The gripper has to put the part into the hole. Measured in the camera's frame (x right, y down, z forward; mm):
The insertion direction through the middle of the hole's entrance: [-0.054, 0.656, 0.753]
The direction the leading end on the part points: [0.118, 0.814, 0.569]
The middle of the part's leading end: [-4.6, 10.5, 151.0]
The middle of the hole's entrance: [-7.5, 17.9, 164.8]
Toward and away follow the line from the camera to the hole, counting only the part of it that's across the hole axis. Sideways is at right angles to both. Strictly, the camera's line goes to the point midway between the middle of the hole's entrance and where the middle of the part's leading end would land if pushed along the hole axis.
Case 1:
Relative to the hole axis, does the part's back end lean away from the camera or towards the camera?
Away
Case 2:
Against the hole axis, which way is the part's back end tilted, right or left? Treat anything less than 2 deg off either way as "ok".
Left
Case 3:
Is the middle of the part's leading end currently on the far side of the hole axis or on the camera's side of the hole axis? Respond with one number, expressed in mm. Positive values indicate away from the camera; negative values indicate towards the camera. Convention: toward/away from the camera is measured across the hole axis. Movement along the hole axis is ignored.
-3.4
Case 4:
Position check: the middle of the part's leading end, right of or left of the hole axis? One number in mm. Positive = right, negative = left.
2.1
